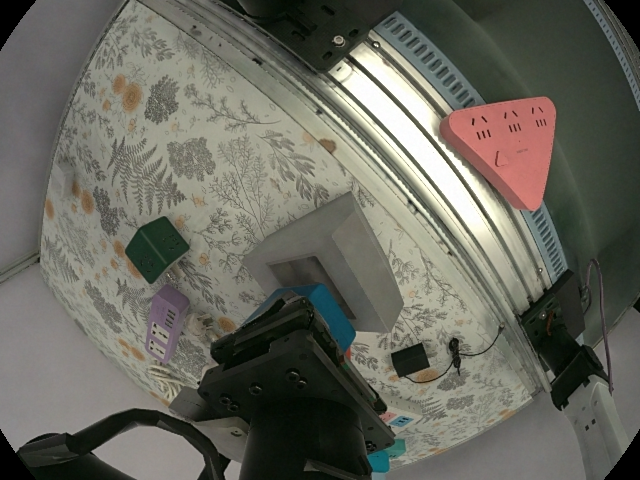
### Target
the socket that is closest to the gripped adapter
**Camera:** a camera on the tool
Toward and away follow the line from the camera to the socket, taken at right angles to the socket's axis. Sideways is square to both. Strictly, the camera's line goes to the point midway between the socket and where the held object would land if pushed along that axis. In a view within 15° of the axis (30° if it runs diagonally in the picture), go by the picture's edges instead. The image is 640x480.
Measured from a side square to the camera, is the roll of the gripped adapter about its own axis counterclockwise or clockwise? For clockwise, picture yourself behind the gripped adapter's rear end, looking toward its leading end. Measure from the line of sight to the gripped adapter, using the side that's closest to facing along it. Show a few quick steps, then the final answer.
Across its leading end, its midline runs from [300, 284] to [333, 331]
Square to the camera, that would run from [292, 289] to [342, 328]
So it's rolled about 31° clockwise
Answer: Clockwise
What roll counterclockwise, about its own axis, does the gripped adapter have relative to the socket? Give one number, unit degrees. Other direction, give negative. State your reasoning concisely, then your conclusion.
Across its leading end, its midline runs from [300, 284] to [333, 331]
Matched to the socket, that would run from [300, 284] to [332, 331]
So it's rolled about 1° counterclockwise
Answer: 1
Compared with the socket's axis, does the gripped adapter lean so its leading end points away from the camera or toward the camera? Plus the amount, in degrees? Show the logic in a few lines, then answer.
Leading end at [317, 309]
10 mm back along its center line: [310, 317]
If it were straight, that would be at [310, 317]
The difference has a component of 0.1 px toward the camera
At about 0.51 px/mm, that's 0.1 / 0.51 = 0.2 mm
Its rear end leans asin(0.2 / 10) = 1° that way, so its leading end points away from the camera
Answer: Away, 1 degree
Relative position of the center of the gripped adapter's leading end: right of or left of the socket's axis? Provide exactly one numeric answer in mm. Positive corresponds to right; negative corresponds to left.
14.1
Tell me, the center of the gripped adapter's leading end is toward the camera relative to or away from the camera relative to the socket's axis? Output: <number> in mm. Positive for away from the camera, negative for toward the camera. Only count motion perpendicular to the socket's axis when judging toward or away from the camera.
14.3
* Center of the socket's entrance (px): [310, 291]
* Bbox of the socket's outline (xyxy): [268, 255, 357, 319]
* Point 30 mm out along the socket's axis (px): [288, 317]
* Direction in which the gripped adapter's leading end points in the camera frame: [0.53, -0.53, 0.67]
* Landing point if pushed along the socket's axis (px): [318, 308]
